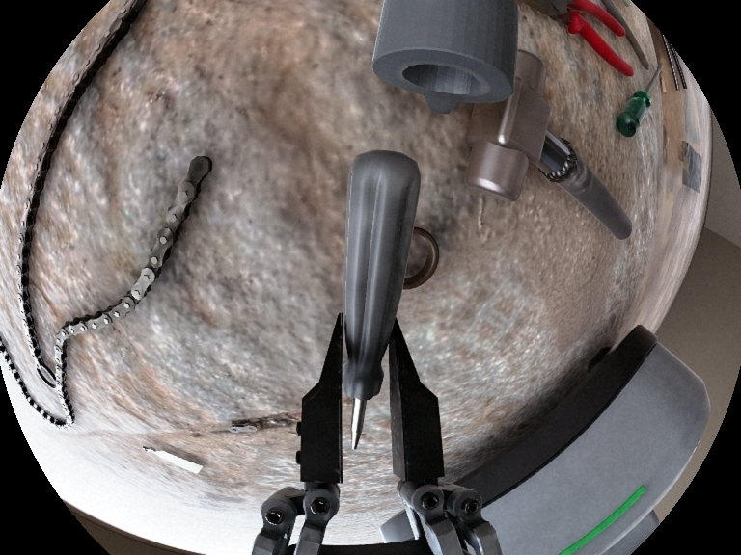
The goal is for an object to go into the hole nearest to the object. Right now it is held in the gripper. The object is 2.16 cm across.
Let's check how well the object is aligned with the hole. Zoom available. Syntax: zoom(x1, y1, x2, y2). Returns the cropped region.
zoom(160, 0, 610, 450)
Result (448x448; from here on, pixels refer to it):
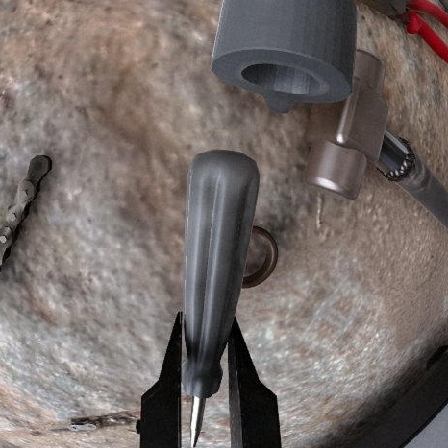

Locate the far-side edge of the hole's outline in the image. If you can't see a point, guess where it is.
[276, 91]

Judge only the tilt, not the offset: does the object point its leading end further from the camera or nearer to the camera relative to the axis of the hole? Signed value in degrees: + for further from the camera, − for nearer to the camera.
2

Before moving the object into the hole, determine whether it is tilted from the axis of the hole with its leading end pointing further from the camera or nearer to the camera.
Further

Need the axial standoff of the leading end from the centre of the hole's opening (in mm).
28 mm

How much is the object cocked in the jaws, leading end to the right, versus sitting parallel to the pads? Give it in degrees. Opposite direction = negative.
2

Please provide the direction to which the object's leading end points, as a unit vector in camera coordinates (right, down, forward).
[0.10, -0.92, -0.37]

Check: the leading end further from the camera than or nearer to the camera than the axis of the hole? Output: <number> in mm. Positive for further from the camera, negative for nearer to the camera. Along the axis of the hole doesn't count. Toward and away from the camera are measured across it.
-6

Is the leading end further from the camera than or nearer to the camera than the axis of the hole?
Nearer

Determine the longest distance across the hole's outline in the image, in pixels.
81 px

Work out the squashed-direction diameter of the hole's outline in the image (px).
26 px

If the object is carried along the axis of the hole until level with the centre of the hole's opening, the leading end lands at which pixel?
[240, 66]

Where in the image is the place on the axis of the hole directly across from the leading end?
[268, 160]

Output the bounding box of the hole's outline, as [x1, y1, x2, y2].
[241, 63, 321, 93]

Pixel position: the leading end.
[226, 151]

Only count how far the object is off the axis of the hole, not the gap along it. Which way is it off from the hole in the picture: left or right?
Left

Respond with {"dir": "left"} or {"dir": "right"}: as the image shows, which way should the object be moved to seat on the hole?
{"dir": "right"}

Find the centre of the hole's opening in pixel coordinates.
[281, 80]

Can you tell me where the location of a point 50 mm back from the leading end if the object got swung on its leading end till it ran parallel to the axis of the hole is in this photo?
[202, 299]

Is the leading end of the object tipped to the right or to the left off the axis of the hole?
Left

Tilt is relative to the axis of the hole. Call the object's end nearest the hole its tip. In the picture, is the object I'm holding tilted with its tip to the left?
Yes

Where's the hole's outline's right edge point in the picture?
[319, 89]
